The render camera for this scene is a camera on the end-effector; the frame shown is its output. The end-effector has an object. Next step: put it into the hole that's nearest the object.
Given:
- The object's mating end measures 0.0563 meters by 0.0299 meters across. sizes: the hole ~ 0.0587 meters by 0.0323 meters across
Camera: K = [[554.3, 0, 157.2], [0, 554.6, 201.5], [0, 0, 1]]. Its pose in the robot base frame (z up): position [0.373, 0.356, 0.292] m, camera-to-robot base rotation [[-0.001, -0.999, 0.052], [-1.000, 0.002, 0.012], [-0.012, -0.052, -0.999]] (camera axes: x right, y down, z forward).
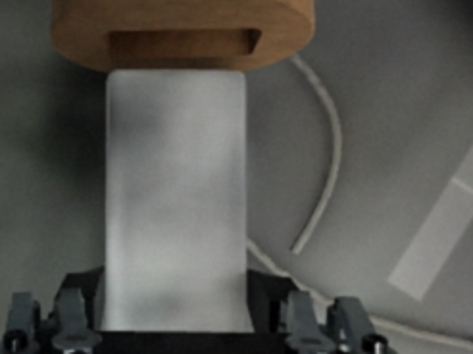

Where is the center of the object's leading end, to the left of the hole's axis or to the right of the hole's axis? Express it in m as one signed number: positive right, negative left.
-0.0025

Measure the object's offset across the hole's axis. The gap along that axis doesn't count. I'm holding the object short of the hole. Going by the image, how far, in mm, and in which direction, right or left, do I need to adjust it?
2.5 mm, right

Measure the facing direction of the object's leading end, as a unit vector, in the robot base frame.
[1.00, -0.01, 0.02]

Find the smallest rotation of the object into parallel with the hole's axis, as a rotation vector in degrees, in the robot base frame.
[0, 1, 1]

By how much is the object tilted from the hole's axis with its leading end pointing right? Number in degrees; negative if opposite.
+1

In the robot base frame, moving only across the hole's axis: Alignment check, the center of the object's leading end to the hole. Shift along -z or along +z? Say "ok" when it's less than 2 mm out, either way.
+z

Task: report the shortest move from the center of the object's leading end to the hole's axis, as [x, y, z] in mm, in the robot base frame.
[0.0, -1.9, 18.1]

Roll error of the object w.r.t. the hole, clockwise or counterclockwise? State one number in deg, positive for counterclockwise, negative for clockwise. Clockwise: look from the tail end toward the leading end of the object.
-1

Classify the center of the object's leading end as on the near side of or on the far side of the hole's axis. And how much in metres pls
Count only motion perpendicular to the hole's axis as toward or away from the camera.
Far side, 0.0181 m

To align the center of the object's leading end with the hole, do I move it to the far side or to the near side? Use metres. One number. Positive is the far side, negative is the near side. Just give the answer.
-0.0181

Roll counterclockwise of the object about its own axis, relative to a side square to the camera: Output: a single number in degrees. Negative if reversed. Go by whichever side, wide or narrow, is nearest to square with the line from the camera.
-2

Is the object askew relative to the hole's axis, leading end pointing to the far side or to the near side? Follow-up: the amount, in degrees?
Near side, 1°

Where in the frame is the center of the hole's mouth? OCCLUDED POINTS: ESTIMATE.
[181, 44]

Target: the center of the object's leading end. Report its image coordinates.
[175, 76]

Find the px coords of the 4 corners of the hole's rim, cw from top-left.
[100, 31], [265, 27], [251, 55], [109, 59]

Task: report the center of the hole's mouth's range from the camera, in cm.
22.3 cm

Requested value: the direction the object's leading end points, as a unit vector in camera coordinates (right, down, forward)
[0.01, -1.00, 0.03]

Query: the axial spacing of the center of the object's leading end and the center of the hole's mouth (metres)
0.0075 m

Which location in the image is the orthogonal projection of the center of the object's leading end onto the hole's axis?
[181, 63]

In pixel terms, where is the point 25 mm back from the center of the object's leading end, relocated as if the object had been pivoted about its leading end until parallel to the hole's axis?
[177, 136]

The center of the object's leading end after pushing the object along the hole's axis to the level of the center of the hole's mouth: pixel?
[175, 59]
